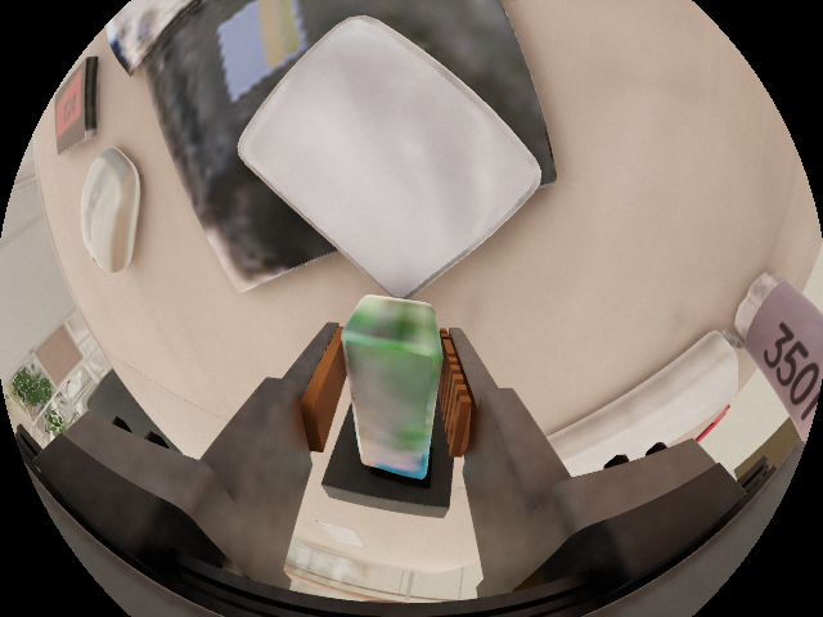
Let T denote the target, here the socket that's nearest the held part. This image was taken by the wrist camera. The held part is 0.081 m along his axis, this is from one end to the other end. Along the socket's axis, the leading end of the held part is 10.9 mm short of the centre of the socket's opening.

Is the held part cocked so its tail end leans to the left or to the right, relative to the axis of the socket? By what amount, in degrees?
0°

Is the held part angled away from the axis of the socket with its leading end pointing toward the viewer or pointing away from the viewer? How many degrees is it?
1° toward

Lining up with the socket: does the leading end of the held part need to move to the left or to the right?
right

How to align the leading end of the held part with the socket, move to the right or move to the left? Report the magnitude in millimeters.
3.1 mm right

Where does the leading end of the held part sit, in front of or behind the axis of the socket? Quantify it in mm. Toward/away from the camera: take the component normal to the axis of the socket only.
0.3 mm in front
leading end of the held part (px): (396,454)
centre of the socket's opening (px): (403,463)
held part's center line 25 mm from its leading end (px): (395,427)
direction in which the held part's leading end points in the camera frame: [-0.03, 0.83, 0.55]
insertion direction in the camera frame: [-0.03, 0.82, 0.57]
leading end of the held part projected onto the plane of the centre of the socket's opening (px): (396,463)
